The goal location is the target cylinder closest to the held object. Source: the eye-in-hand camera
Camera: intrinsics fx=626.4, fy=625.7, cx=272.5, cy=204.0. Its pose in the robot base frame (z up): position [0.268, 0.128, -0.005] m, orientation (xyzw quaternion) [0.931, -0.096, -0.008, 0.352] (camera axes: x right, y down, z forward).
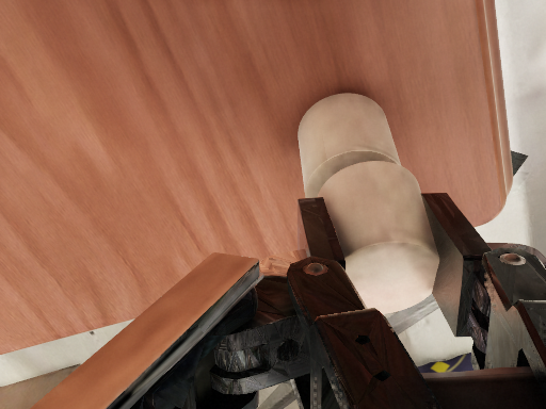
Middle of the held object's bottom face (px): [367, 198]
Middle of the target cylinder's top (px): [355, 191]
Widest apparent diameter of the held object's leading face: 105 px
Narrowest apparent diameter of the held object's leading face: 72 px
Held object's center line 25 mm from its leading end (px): [383, 267]
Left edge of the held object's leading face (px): [317, 210]
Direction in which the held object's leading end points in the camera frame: [-0.06, -0.70, 0.71]
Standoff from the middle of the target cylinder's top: 0.004 m
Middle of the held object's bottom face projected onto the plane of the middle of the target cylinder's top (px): [365, 189]
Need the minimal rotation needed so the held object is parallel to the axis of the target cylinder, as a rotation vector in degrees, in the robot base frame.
[-4, 0, 0]
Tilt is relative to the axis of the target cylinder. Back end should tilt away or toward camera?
toward
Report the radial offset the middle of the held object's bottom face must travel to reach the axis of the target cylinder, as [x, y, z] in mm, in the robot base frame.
[-2.8, -0.1, 0.0]
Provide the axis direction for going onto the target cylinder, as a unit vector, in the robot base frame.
[0.00, 0.00, -1.00]
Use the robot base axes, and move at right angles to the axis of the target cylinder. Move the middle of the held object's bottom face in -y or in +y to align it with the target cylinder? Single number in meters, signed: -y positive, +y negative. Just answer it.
0.000
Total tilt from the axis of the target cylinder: 3.6 deg
